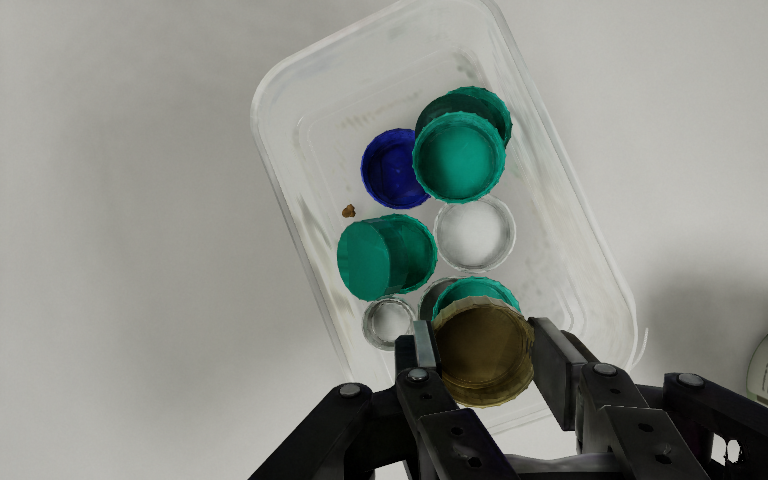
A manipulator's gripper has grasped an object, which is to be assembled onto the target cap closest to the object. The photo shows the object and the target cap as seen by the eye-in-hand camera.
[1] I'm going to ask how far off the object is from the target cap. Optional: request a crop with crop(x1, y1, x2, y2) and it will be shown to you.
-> crop(400, 240, 600, 440)
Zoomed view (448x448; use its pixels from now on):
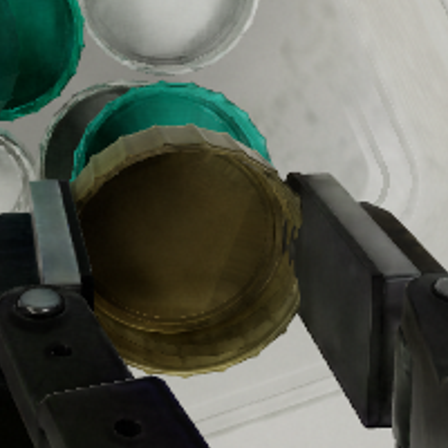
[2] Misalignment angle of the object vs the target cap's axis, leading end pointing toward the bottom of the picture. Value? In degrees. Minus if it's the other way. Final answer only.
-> -14
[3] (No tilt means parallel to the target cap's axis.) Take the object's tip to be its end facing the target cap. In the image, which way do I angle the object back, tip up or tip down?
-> Tip down
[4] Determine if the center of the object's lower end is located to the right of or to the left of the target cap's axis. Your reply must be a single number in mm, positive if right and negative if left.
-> -2
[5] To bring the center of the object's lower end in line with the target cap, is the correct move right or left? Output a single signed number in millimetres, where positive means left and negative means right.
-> -2
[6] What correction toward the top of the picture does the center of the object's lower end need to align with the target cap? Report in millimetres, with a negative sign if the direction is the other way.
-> +3
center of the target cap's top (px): (172, 183)
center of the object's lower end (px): (172, 231)
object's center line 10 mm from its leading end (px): (184, 260)
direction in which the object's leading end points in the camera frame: [0.02, -0.21, 0.98]
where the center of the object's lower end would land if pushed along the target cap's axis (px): (160, 199)
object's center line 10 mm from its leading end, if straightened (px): (176, 244)
